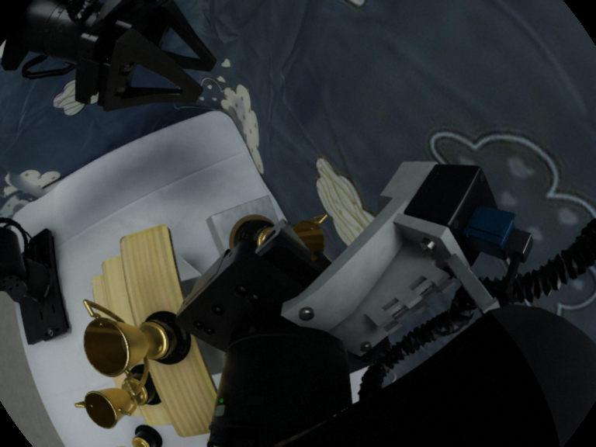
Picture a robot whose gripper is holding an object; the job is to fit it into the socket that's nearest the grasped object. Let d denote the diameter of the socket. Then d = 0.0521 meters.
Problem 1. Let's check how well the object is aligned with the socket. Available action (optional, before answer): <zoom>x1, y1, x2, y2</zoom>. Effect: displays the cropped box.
<zoom>190, 160, 340, 310</zoom>
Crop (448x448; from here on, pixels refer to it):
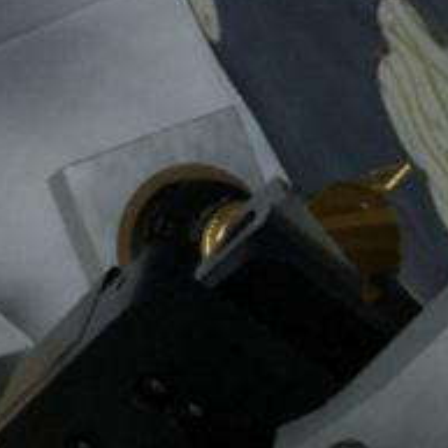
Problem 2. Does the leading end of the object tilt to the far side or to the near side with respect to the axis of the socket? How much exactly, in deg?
Far side, 3°
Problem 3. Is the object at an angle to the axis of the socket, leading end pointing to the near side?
No
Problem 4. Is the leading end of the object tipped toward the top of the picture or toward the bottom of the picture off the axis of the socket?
Up
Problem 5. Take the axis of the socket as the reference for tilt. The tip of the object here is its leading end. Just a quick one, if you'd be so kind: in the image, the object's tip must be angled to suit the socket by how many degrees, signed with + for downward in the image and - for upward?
+3°
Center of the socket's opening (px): [198, 247]
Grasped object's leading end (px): [209, 246]
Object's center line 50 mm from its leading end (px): [269, 247]
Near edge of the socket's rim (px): [131, 257]
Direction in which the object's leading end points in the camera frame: [-0.49, 0.07, 0.87]
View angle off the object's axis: 20°
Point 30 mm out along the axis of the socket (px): [231, 242]
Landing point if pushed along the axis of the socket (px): [198, 248]
